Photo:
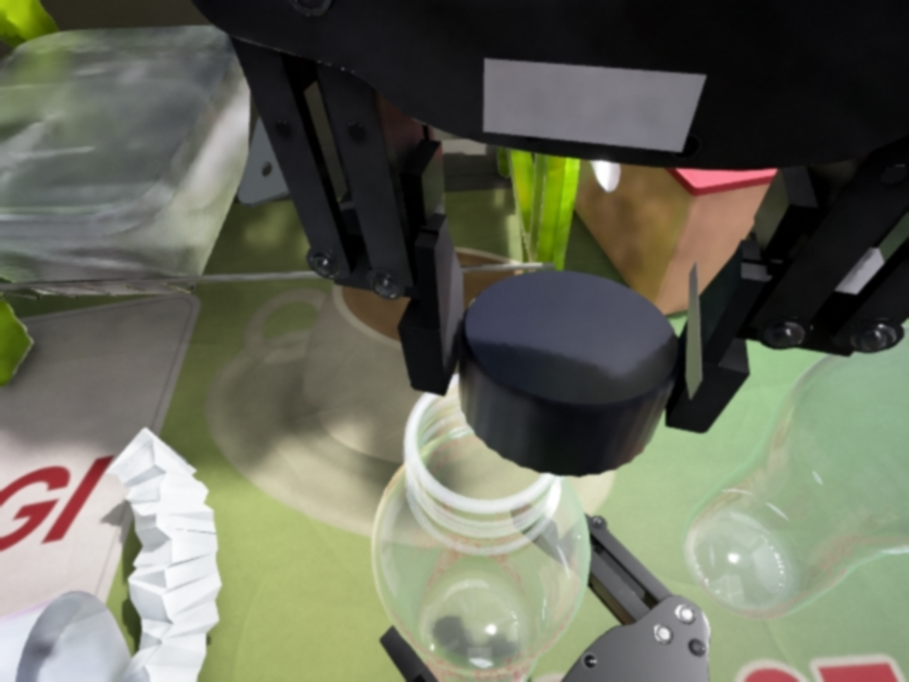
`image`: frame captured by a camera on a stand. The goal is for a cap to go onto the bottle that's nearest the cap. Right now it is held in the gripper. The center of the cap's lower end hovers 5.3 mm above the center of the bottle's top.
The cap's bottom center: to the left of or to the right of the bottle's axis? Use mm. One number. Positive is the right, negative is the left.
13.7
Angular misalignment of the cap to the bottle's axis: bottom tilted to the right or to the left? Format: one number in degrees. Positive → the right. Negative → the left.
-0.4
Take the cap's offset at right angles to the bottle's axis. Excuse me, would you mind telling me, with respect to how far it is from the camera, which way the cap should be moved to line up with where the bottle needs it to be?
Nearer the camera
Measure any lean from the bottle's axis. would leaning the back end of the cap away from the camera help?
no
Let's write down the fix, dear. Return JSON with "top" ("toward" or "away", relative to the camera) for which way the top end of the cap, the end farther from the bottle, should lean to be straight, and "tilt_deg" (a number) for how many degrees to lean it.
{"top": "toward", "tilt_deg": 9.5}
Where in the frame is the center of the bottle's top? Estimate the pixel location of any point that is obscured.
(483, 431)
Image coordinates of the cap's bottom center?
(555, 393)
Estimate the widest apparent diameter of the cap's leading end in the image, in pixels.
202
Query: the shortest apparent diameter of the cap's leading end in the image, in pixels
141
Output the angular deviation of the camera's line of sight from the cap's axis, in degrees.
44.7
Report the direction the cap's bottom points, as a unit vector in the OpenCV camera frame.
[-0.01, 0.76, 0.65]
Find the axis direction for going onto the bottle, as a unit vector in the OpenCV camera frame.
[0.03, 0.64, 0.76]
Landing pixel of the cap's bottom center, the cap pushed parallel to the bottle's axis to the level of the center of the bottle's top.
(552, 407)
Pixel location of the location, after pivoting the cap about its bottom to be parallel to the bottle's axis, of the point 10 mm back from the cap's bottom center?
(562, 364)
